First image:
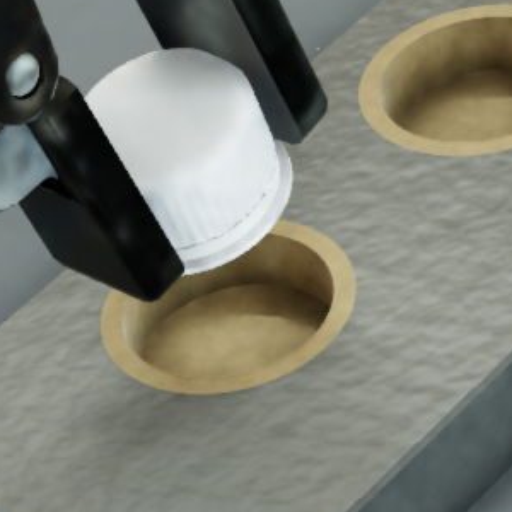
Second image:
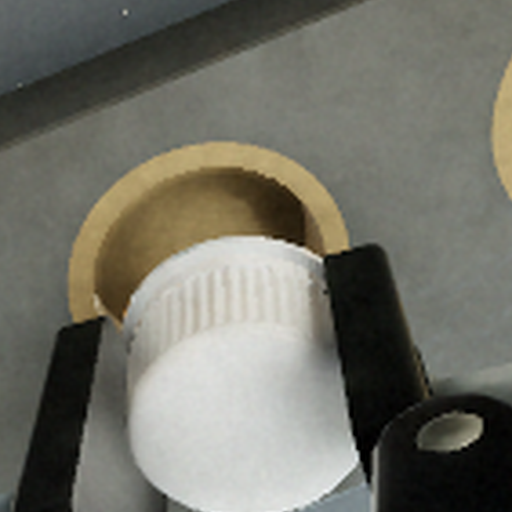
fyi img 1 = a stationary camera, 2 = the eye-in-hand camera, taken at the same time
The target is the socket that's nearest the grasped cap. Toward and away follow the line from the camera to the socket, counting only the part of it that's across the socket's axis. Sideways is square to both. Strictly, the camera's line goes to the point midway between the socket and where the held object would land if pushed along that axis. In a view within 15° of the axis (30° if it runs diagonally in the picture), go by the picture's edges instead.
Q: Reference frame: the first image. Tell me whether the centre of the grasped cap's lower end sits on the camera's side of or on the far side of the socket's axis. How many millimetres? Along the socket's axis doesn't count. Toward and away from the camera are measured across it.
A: Far side, 1.4 mm

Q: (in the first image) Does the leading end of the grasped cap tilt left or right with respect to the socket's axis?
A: Right

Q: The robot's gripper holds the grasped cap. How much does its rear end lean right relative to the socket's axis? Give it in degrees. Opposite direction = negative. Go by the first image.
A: -7

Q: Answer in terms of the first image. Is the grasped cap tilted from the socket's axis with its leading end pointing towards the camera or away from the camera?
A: Away

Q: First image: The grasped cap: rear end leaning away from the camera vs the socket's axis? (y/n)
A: No

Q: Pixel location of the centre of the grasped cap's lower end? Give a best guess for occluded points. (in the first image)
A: (195, 197)

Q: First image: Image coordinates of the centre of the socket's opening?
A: (227, 303)

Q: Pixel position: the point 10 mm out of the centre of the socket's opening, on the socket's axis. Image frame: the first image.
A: (213, 248)

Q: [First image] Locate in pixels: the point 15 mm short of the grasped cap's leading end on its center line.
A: (160, 124)

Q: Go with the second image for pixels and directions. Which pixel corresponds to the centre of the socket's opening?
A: (211, 278)

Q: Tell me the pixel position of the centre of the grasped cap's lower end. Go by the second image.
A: (242, 339)

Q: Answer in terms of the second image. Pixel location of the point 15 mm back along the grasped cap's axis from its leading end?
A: (248, 423)

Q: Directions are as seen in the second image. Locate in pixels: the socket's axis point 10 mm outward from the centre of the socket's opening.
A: (227, 316)

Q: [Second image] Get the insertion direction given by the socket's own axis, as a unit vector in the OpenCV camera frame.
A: [-0.19, -0.50, 0.85]

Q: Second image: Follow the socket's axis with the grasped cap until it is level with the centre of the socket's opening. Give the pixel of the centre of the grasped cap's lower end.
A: (210, 268)

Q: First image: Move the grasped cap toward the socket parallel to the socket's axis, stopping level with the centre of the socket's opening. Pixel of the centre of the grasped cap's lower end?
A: (221, 297)
